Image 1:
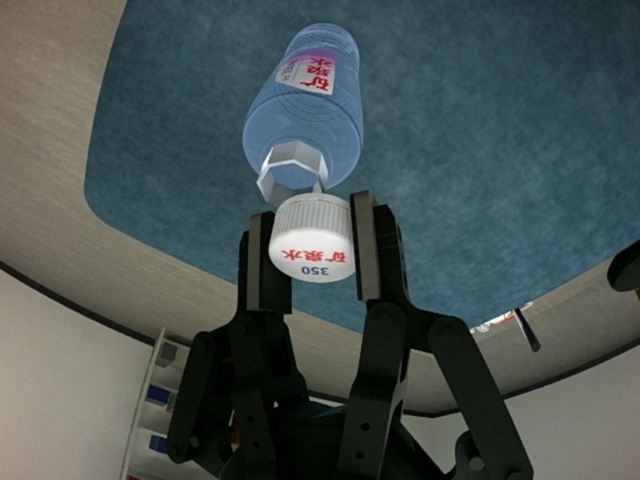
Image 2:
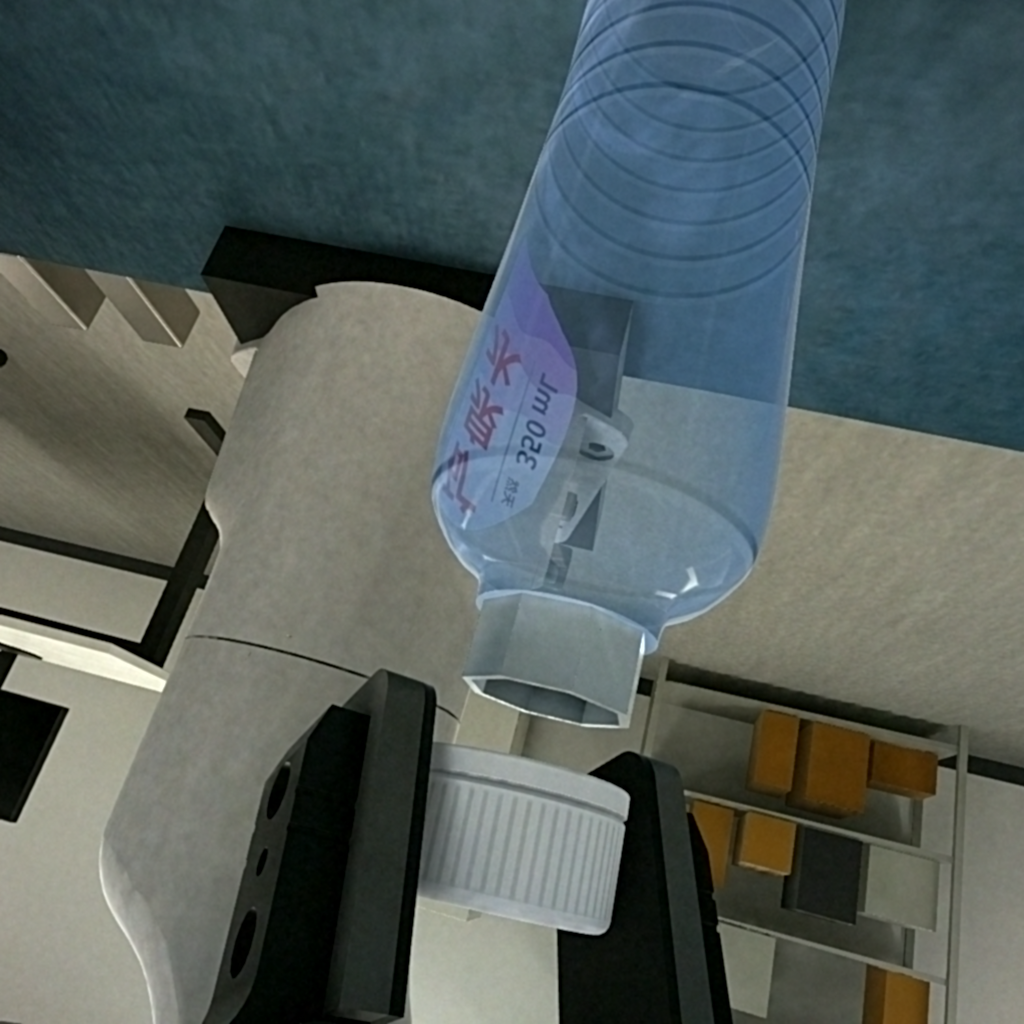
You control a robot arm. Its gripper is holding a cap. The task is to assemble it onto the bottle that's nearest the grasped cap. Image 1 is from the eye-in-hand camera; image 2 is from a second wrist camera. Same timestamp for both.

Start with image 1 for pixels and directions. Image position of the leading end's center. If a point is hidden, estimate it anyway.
(318, 223)
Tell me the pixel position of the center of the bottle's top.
(290, 187)
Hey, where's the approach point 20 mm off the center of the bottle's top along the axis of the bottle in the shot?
(282, 224)
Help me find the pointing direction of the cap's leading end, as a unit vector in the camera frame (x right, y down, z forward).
[0.10, -0.79, 0.60]
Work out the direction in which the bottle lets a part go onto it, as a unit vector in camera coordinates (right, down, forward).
[0.09, -0.76, 0.65]
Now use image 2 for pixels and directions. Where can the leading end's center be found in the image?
(508, 771)
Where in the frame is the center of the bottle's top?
(546, 703)
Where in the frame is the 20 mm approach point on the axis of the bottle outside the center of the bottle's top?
(514, 836)
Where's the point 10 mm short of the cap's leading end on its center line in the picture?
(492, 849)
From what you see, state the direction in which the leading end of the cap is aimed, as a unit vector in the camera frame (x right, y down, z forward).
[0.20, -0.89, 0.41]
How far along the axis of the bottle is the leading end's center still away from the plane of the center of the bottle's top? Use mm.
12.6 mm
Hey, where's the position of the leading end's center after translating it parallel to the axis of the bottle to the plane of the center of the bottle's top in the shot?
(531, 681)
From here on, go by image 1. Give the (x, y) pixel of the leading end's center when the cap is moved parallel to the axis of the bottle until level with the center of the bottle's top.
(321, 200)
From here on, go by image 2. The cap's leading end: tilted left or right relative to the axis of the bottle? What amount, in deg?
3° left
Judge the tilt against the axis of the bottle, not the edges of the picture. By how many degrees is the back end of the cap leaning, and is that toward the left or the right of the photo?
3°, toward the right.
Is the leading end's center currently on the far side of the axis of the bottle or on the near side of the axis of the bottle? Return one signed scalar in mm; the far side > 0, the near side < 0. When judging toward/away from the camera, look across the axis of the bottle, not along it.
-13.3
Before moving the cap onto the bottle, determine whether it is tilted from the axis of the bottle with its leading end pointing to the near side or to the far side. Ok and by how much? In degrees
2° to the far side
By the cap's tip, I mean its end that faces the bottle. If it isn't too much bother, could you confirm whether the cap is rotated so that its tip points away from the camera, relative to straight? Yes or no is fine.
Yes
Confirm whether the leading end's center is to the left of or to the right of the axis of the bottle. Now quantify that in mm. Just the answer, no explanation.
3.0 mm left
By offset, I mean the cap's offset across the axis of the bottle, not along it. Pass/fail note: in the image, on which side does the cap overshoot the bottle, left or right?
Left
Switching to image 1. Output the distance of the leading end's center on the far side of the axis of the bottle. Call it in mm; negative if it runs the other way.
4.3
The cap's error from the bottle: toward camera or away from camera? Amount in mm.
Away from camera, 4.3 mm.
